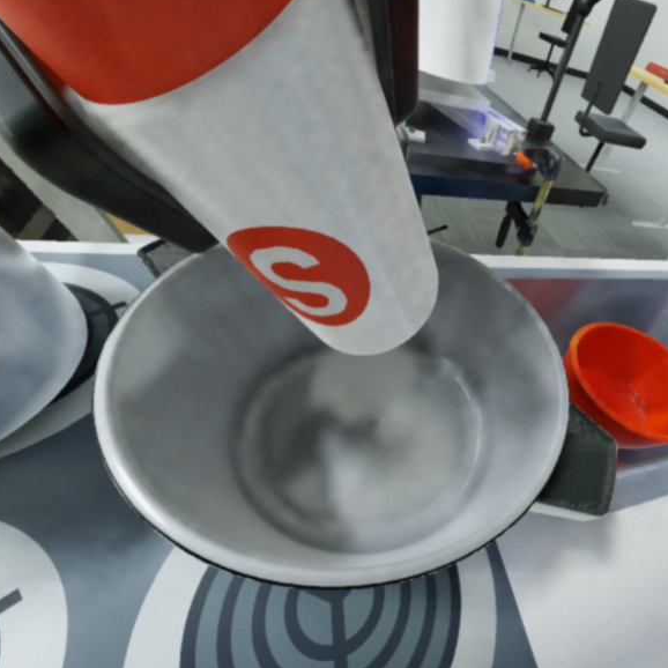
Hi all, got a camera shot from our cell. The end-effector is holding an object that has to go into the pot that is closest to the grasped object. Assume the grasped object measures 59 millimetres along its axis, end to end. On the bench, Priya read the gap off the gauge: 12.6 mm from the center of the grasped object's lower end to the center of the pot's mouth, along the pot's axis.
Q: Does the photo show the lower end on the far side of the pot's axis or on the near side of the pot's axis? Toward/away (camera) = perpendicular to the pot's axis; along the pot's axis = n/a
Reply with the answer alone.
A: Far side
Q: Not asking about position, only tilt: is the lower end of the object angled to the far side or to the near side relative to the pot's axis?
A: Far side
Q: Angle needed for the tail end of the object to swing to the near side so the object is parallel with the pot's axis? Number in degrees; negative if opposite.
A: -15
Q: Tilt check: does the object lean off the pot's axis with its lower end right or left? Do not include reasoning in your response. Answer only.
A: Right
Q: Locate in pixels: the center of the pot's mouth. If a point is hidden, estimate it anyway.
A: [372, 336]
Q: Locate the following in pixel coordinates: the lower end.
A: [373, 296]
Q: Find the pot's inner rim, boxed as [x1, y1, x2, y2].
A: [109, 224, 560, 569]
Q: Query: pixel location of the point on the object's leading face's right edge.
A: [438, 284]
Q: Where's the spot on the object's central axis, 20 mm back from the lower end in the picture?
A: [331, 227]
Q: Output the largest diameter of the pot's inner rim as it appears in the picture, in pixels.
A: 451
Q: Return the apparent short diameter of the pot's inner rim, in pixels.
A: 344
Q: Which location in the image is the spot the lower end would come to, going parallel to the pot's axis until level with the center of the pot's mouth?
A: [373, 332]
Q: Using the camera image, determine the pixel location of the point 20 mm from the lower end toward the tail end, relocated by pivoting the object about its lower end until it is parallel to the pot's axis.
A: [373, 207]
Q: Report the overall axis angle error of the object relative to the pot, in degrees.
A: 27
